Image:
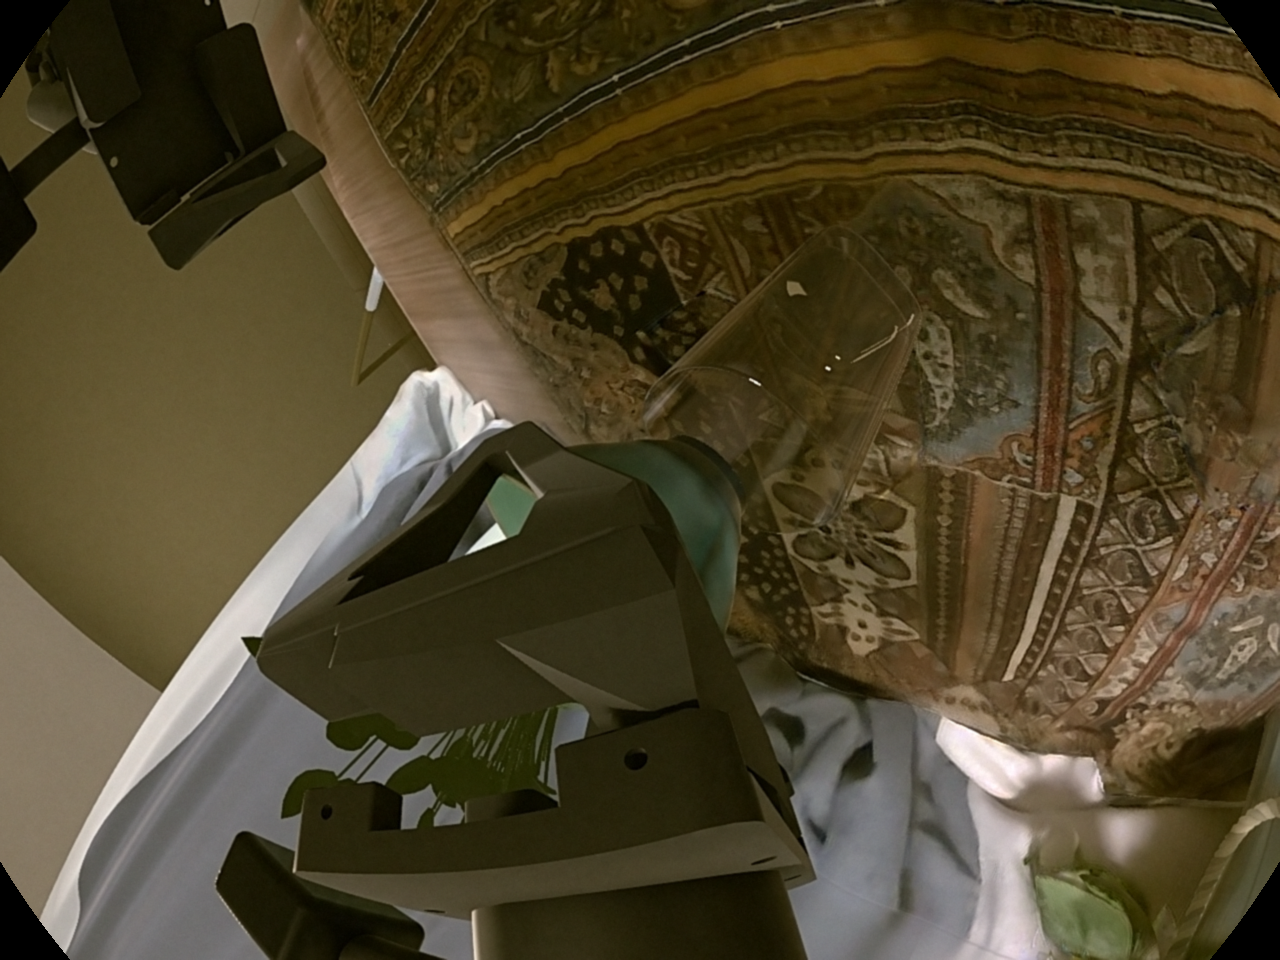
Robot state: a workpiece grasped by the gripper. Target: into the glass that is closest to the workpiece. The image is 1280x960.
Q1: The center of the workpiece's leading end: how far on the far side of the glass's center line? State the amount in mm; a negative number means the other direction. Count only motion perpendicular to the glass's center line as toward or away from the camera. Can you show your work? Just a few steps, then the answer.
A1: Leading end at (703,478), glass at (736,459)
Gap along the axis ≈ 7.8 mm
Pushed straight in, it lands at (716,461)
Its miss has a component of 13.4 px away from the camera
Scale that way ≈ 1.74 px/mm
Offset = 13.4 / 1.74 = 7.7 mm
=> 7.7
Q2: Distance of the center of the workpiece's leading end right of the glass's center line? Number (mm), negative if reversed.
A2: -4.6
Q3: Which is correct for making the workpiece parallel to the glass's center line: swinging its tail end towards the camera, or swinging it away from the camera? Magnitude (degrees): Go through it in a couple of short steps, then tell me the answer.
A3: If it were straight, the workpiece would be seen about 60° from end-on
It's seen about 60° from end-on
Its tail end leans 60 - 60 = 0°
=> 0°
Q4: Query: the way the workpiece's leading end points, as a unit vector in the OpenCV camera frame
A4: [0.68, -0.60, 0.42]
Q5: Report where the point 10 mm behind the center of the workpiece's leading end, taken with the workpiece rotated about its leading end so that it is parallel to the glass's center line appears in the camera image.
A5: (686,501)
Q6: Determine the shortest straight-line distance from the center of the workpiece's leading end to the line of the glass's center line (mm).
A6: 9.0
